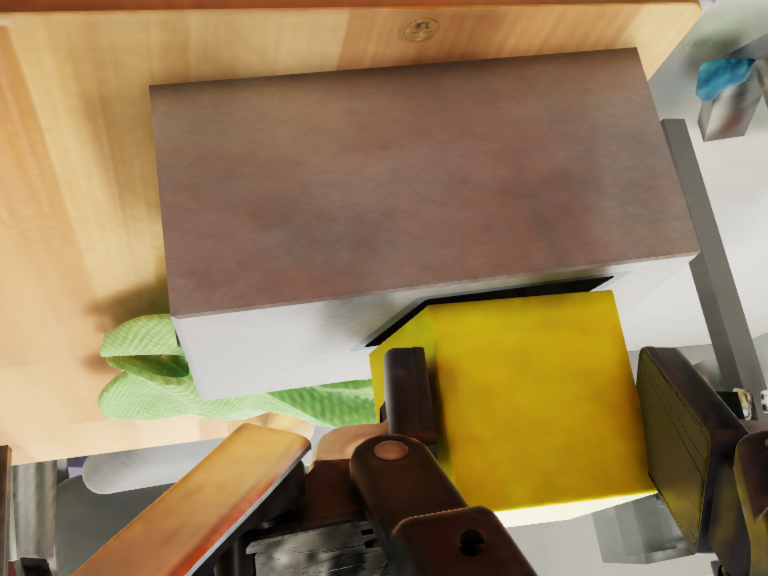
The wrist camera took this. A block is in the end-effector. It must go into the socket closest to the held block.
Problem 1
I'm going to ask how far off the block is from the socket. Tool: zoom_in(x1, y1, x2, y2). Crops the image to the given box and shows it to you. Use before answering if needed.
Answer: zoom_in(190, 70, 660, 540)
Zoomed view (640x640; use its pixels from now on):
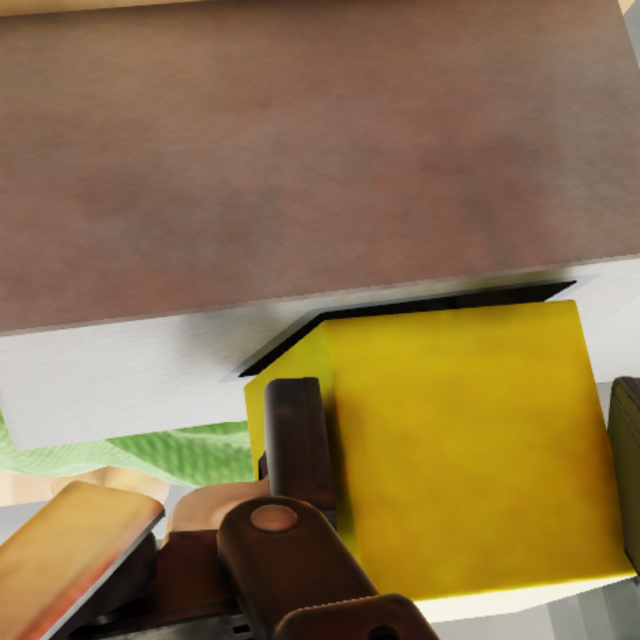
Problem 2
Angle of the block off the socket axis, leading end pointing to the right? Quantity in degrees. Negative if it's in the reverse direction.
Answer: +2
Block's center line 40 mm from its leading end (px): (450, 603)
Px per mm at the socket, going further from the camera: 1.7
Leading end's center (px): (401, 344)
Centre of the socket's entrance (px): (399, 331)
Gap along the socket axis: 2.6 mm
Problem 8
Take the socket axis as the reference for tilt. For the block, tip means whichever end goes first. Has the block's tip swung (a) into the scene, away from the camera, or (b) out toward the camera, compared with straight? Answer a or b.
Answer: a
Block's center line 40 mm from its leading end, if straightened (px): (458, 603)
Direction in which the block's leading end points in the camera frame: [-0.13, -0.92, 0.38]
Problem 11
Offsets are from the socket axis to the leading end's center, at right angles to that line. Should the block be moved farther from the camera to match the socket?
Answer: Yes
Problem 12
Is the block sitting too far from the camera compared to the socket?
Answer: No
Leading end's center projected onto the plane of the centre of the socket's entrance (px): (398, 328)
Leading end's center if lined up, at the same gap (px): (402, 346)
